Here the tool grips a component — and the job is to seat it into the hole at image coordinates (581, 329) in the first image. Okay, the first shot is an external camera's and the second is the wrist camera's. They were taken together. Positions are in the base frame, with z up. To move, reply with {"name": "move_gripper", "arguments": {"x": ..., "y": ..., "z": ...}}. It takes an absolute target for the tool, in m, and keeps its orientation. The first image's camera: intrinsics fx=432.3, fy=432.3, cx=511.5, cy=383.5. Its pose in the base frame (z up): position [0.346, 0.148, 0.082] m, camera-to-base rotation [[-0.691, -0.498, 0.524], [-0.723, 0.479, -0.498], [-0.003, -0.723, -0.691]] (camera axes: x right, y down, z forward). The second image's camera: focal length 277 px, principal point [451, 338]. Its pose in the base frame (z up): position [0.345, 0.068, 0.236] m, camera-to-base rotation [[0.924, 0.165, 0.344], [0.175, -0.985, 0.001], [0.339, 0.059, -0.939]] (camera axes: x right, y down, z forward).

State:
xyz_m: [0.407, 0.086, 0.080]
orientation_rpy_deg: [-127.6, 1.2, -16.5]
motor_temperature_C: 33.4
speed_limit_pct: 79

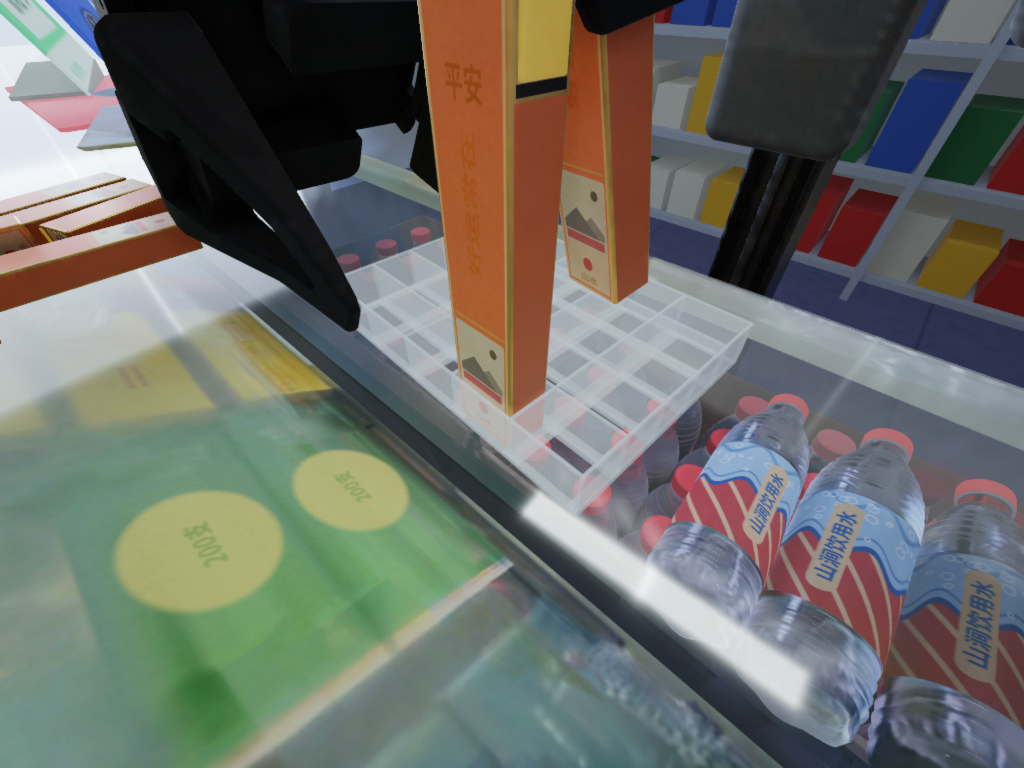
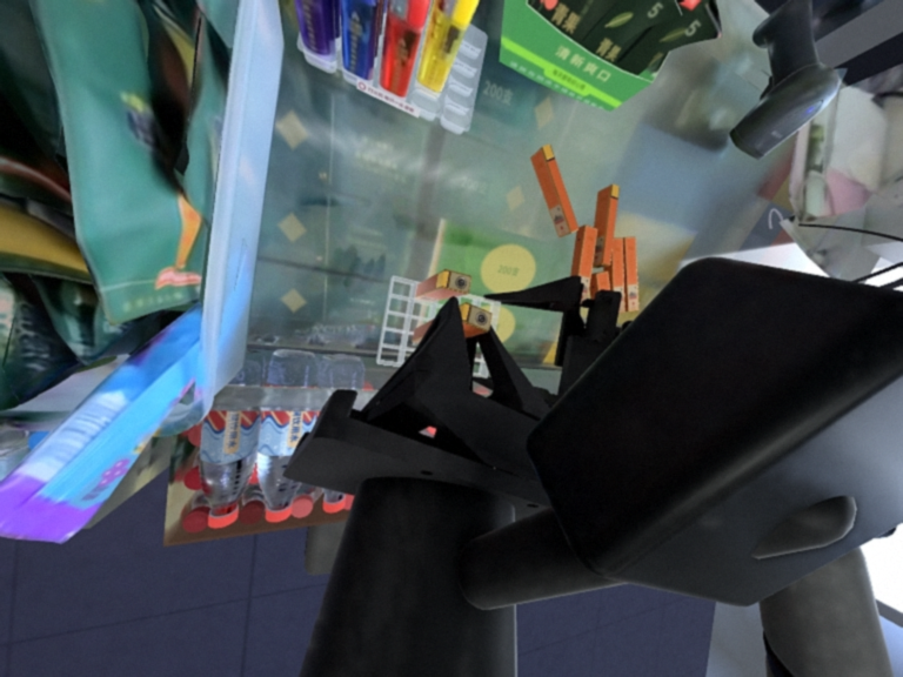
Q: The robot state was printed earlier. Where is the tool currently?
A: [0.407, 0.086, 0.080]
